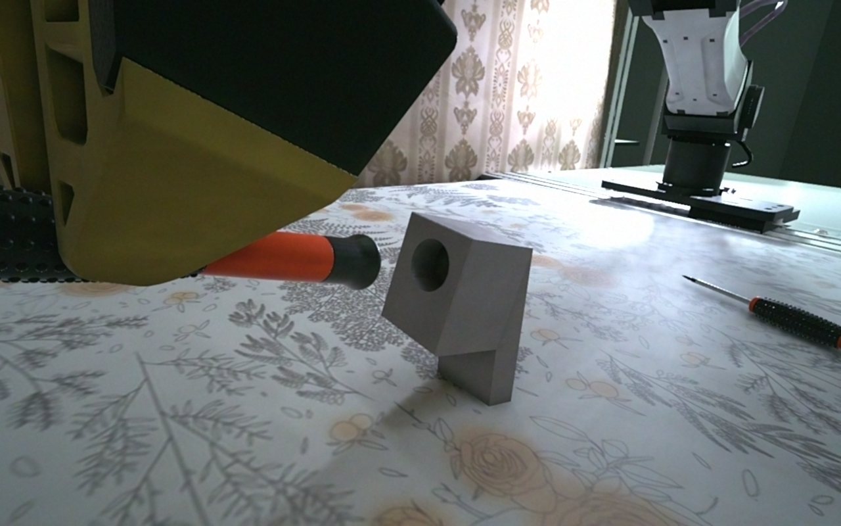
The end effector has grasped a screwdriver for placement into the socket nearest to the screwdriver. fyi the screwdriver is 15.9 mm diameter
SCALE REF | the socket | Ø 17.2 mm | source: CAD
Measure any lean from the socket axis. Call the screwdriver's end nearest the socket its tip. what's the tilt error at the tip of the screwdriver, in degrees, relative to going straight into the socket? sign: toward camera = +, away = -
-11°
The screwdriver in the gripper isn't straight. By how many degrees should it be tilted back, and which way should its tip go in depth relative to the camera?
11°, tip toward the camera
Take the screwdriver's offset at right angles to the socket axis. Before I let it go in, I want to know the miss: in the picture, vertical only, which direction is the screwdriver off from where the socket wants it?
Down
